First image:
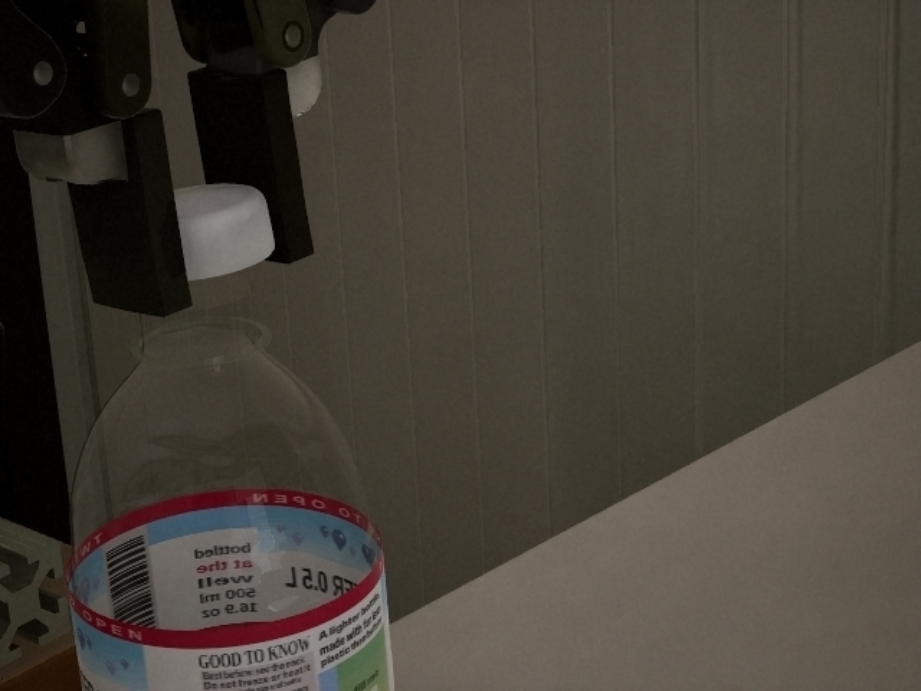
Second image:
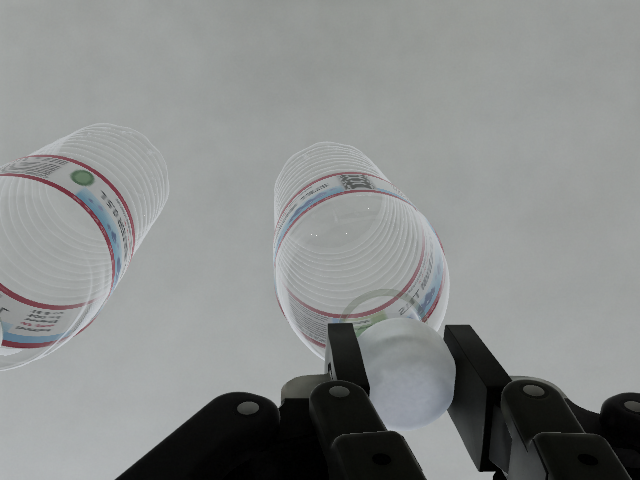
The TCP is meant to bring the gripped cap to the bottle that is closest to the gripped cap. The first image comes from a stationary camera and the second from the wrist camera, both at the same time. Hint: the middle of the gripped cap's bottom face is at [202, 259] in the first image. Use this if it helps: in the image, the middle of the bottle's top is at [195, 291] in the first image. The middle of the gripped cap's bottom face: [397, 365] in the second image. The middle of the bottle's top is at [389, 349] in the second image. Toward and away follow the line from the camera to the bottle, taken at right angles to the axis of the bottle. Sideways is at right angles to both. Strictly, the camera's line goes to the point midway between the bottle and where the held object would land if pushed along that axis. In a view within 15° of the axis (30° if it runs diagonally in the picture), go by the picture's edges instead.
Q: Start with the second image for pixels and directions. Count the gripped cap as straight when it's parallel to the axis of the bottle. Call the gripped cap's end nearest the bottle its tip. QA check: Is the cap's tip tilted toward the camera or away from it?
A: The tip is tilted 5° away from the camera.
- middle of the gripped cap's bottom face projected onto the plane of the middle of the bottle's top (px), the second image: [393, 354]
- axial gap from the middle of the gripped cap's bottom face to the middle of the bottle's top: 0.0065 m
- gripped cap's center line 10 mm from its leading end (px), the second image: [404, 382]

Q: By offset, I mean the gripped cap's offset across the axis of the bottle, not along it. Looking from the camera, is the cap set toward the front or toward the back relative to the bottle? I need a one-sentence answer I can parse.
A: It is set toward the back.

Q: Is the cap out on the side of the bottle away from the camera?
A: Yes
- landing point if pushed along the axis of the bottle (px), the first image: [205, 290]
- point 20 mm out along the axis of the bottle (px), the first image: [185, 192]
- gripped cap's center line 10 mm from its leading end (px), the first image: [193, 209]

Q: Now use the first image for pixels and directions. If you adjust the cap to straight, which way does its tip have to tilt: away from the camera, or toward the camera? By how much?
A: Away from the camera, 2 degrees

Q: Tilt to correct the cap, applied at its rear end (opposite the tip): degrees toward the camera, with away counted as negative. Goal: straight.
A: 2°
